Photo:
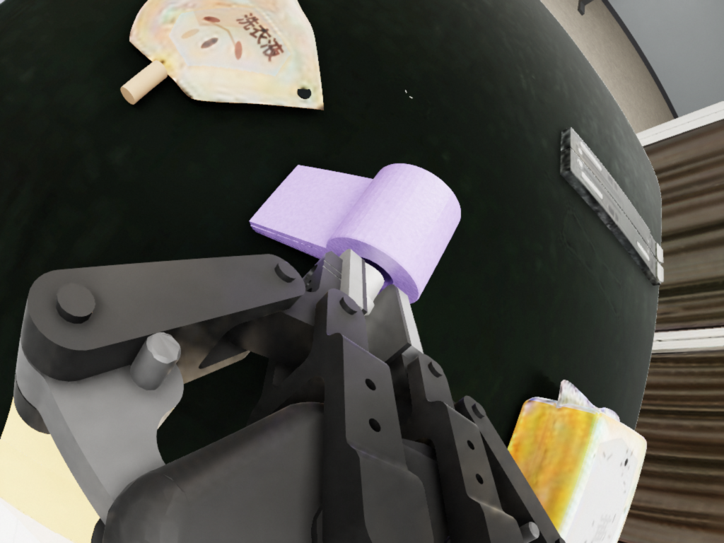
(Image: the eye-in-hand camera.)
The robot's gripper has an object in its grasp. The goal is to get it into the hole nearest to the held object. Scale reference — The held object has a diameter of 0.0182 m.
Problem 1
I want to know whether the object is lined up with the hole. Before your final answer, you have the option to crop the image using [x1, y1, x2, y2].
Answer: [310, 200, 420, 310]
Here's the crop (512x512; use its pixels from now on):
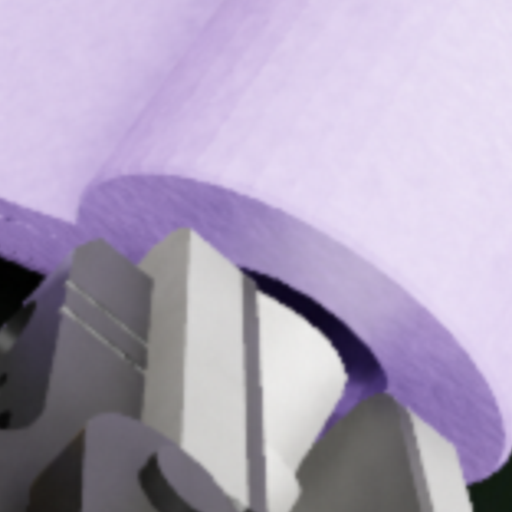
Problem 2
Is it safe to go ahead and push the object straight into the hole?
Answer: No. Move the object 1.3 mm right and 1.1 mm away from the camera. Then slide it straight in.
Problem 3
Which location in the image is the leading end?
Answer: (269, 335)
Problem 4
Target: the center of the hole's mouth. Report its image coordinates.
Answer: (283, 342)
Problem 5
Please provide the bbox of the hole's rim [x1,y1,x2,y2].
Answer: [181, 263, 390, 415]
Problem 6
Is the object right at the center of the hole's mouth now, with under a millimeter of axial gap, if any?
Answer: yes
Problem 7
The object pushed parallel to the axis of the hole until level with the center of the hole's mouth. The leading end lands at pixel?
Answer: (273, 328)
